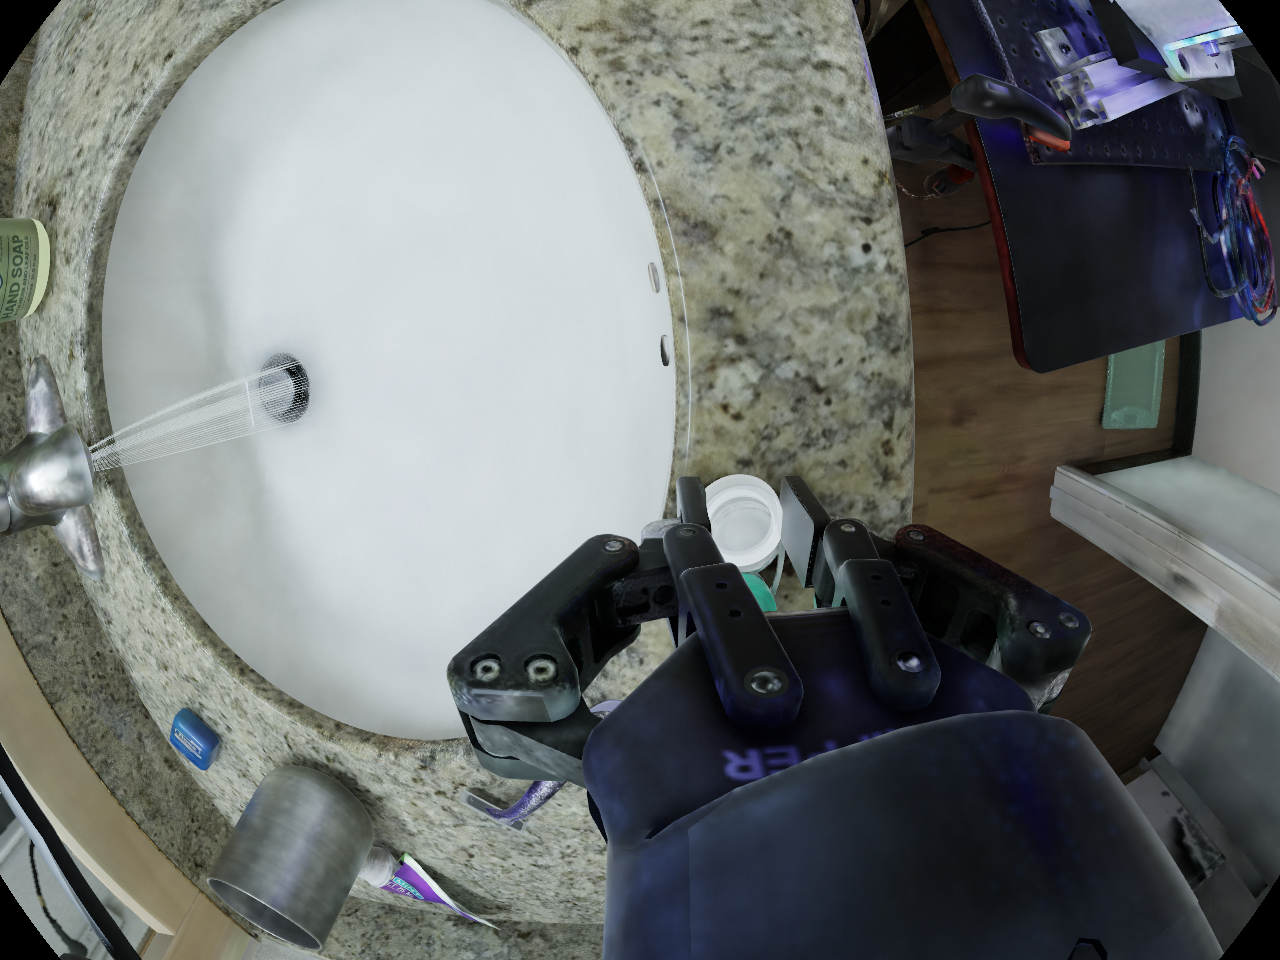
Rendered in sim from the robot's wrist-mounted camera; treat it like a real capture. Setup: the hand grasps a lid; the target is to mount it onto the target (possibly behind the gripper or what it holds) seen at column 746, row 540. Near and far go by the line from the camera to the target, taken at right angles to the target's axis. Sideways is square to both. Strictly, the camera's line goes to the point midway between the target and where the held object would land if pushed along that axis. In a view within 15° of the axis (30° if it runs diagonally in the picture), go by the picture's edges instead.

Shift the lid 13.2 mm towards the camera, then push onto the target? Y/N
No. That move goes the wrong way. Shift the lid 13.2 mm away from the camera. Then guide it straight on.
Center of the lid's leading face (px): [737, 517]
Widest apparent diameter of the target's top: 73 px
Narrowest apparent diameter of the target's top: 64 px
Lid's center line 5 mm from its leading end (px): [739, 523]
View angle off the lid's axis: 25 deg
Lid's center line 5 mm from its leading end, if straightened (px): [739, 522]
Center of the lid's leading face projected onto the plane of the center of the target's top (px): [733, 510]
